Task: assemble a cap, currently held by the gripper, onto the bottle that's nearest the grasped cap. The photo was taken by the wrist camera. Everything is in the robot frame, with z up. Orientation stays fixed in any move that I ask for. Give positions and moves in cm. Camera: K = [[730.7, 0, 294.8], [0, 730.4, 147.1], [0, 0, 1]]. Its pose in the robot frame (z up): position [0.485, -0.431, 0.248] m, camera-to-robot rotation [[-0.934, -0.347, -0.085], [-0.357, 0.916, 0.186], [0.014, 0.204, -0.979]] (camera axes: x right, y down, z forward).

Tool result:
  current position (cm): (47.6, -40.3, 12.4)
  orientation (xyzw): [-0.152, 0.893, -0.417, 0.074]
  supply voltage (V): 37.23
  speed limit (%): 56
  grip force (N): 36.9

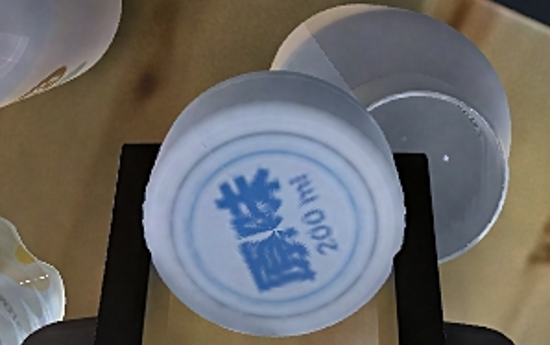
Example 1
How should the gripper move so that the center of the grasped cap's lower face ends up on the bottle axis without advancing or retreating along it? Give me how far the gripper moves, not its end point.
(-2.3, -0.8, 0.0)
